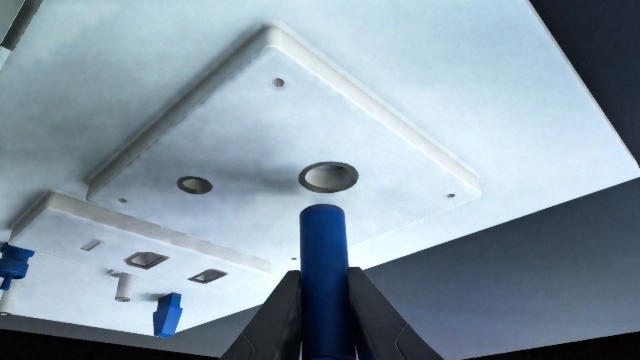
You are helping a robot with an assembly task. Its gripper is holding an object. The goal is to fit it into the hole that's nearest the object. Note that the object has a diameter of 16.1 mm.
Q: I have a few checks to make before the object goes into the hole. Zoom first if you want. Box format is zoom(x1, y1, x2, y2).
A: zoom(150, 20, 490, 360)
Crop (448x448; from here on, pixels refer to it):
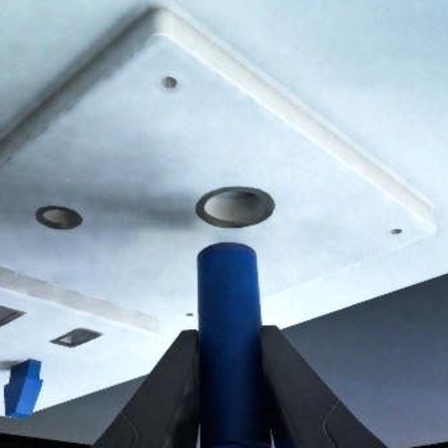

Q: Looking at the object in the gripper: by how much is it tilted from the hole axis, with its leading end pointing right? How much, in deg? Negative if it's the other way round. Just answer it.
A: -0.9

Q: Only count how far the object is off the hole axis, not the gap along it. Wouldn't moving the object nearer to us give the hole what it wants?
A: Yes

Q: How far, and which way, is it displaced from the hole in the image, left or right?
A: 2.8 mm left

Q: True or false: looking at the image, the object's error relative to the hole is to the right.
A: False

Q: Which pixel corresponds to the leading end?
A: x=226, y=255

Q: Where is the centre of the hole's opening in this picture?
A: x=235, y=208

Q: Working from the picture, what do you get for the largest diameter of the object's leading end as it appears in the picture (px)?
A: 60 px

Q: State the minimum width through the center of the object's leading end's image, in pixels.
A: 28 px

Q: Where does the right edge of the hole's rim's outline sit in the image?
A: x=266, y=207

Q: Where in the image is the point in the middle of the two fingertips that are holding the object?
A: x=235, y=336

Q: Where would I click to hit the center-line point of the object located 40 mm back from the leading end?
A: x=234, y=408

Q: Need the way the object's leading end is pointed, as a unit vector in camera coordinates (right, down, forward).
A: [-0.04, -0.84, 0.53]

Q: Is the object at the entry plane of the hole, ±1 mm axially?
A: No

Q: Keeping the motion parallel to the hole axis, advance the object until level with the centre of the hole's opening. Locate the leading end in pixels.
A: x=225, y=214

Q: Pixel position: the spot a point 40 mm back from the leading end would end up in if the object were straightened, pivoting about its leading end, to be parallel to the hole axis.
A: x=231, y=409
